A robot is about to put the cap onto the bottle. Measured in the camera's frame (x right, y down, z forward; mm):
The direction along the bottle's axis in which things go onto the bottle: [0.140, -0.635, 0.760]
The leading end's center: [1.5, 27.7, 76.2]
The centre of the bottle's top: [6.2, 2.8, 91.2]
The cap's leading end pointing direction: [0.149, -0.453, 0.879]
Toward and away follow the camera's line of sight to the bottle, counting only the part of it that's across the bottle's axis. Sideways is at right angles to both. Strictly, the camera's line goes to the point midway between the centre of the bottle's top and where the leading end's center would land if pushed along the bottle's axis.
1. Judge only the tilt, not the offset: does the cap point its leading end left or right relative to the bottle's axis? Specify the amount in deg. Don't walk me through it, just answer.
right, 1 degree
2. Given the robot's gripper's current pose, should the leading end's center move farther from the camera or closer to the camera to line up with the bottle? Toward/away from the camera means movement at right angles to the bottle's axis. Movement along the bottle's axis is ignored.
closer
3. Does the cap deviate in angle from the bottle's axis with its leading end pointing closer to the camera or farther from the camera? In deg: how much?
farther, 12 degrees
